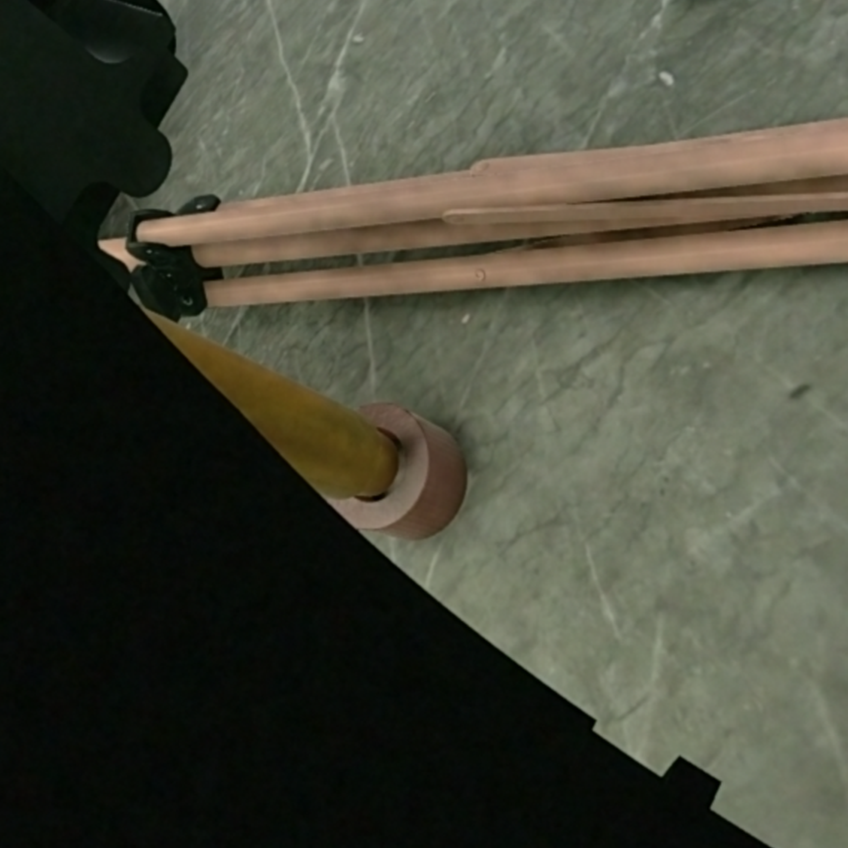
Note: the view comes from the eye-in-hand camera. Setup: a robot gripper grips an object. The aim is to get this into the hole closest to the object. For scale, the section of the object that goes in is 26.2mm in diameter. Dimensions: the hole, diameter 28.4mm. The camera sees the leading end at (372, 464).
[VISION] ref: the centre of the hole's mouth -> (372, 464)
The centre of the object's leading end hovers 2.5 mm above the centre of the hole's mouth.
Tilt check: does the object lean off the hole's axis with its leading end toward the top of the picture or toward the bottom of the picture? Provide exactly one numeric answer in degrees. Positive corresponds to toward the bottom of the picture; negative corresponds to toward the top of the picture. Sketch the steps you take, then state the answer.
Leading end at (372, 464)
50 mm back along its center line: (295, 437)
If it were straight, that would be at (290, 433)
The difference has a component of 2.2 px toward the bottom of the picture
At about 3.22 px/mm, that's 2.2 / 3.22 = 0.7 mm
Its back end leans asin(0.7 / 50) = 1° that way, so its leading end points toward the top of the picture
Answer: -1
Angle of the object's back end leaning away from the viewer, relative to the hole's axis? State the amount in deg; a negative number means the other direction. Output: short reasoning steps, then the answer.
If it were straight, the object would be seen about 33° from end-on
It's seen about 31° from end-on
Its back end leans 33 - 31 = 2° toward the viewer, so its leading end points away from the viewer
Answer: -2
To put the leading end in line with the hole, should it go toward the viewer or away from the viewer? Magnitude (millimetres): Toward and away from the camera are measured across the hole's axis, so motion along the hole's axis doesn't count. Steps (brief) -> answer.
Leading end at (372, 464), hole at (372, 464)
Gap along the axis ≈ 2.5 mm
Pushed straight in, it lands at (375, 465)
Its miss has a component of 3.9 px toward the viewer
Scale that way ≈ 2.24 px/mm
Offset = 3.9 / 2.24 = 1.7 mm
Answer: away, 1.7 mm
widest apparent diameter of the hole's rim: 77 px
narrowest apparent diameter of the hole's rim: 63 px
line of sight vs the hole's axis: 33°
